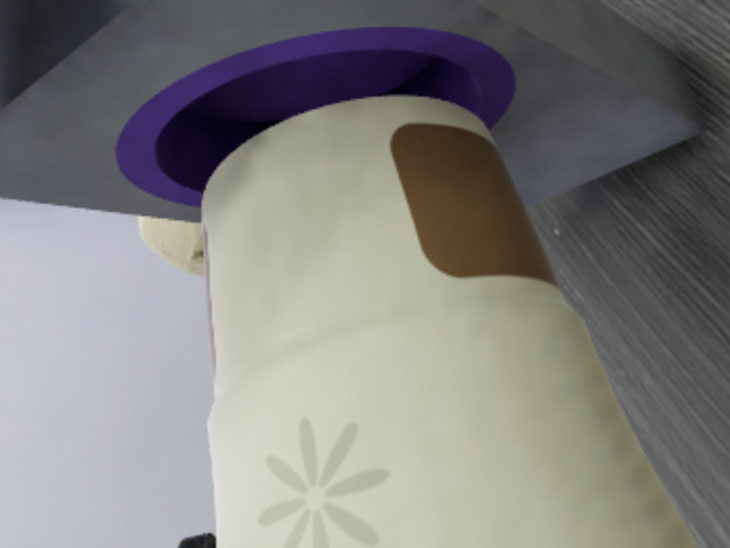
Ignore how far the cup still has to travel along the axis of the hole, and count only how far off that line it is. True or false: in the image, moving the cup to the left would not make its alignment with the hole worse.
True
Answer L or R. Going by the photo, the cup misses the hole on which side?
R
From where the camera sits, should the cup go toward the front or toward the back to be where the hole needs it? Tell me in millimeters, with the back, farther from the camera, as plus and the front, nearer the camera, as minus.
-6.8 mm
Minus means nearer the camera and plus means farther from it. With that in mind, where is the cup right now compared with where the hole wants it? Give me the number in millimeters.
+6.8 mm
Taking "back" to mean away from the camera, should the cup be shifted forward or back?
forward
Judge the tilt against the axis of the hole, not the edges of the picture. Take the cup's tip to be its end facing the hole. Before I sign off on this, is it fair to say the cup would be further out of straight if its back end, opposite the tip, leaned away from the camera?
No
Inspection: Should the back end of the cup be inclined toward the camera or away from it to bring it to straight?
The back end should be inclined 8° away from the camera.
